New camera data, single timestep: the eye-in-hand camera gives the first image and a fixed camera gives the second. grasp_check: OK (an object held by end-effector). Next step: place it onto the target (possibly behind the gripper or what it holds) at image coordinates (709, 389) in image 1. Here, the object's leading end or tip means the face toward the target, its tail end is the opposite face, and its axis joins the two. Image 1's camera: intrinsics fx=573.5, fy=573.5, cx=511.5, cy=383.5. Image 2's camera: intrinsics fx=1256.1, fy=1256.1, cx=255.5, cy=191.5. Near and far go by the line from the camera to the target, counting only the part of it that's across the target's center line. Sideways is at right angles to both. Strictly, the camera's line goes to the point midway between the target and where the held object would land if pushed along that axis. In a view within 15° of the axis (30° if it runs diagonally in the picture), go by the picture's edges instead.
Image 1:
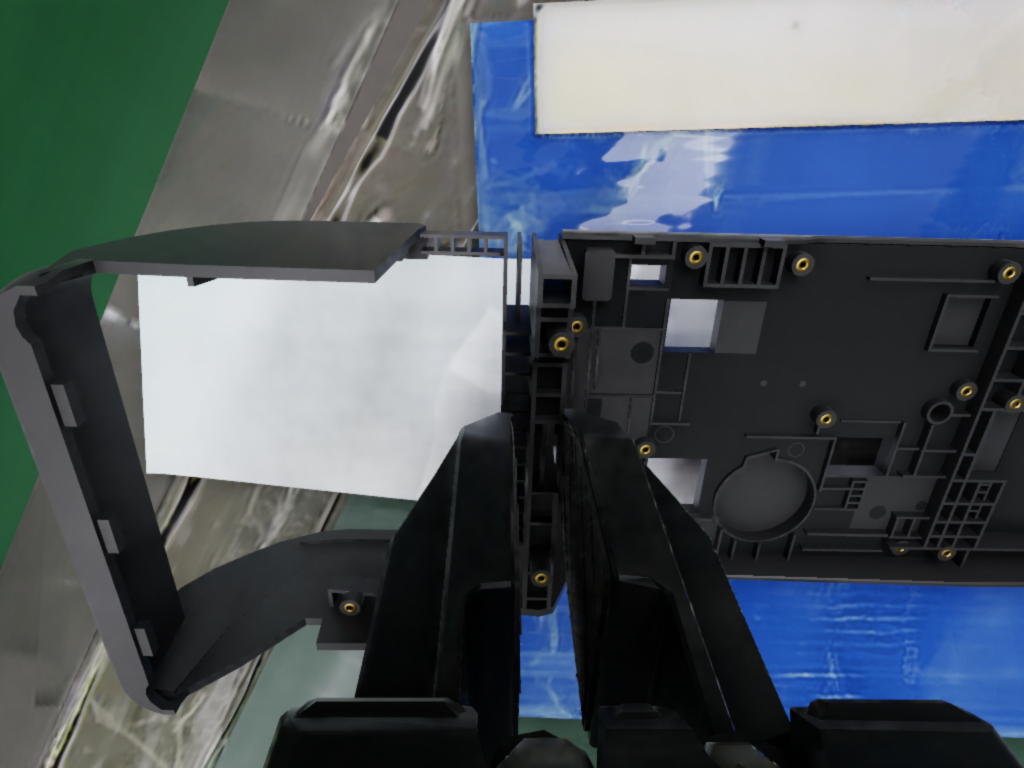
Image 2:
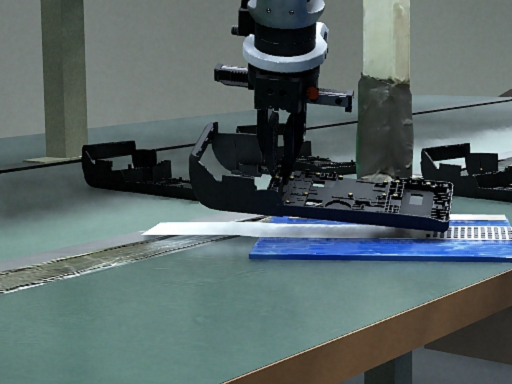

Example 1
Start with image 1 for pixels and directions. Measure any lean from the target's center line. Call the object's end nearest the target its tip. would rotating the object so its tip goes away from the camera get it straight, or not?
yes

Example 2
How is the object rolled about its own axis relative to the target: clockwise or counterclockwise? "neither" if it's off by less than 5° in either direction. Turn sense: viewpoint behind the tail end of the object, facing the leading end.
neither

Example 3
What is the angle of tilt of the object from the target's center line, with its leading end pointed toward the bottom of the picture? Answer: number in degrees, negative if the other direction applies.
-14

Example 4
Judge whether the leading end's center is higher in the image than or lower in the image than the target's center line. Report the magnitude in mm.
0.9 mm lower

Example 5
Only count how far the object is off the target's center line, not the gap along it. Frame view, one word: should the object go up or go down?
up
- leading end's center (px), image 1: (738,407)
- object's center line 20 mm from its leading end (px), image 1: (777,455)
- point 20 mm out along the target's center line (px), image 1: (732,399)
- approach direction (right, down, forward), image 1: [0.08, -0.11, 0.99]
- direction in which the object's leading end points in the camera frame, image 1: [0.00, -0.42, 0.91]
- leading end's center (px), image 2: (332,201)
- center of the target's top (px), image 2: (332,230)
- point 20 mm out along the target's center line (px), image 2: (332,207)
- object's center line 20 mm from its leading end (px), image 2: (333,179)
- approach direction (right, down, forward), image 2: [0.01, 0.99, 0.14]
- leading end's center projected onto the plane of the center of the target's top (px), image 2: (332,230)
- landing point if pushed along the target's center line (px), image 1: (708,392)
